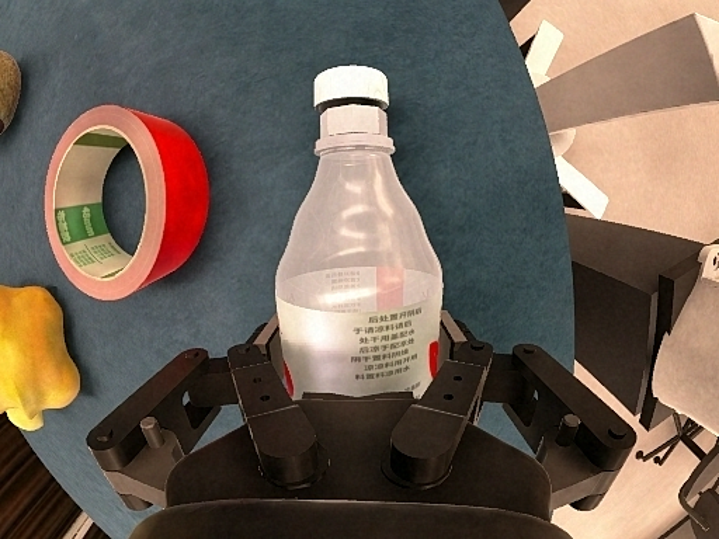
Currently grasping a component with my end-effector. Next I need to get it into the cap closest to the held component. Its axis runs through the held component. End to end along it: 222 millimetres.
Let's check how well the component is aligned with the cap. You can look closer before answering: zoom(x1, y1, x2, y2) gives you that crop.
zoom(230, 40, 490, 300)
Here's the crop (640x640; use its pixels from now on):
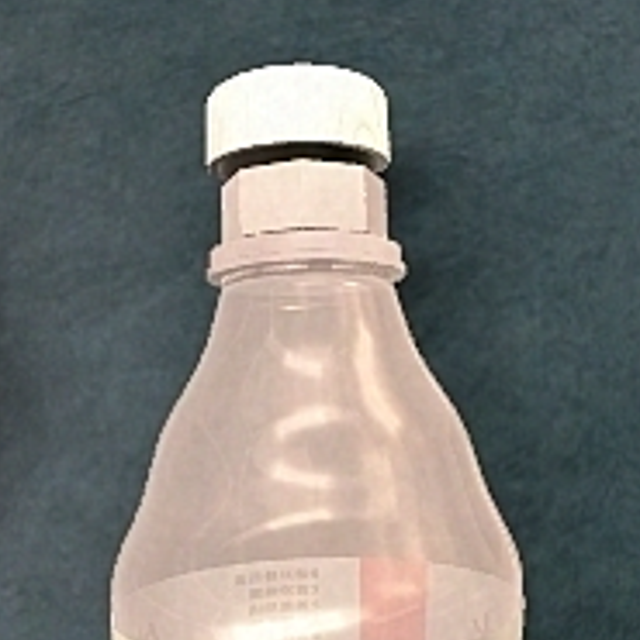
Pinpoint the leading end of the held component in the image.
(302, 183)
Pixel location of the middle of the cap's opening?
(298, 165)
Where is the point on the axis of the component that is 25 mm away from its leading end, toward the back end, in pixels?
(307, 330)
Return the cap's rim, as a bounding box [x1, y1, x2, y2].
[218, 143, 377, 183]
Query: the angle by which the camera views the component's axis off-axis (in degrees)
74
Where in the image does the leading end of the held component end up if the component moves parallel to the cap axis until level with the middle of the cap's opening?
(301, 152)
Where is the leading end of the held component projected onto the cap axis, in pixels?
(299, 195)
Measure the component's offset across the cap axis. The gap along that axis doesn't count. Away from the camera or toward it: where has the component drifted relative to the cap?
Toward it
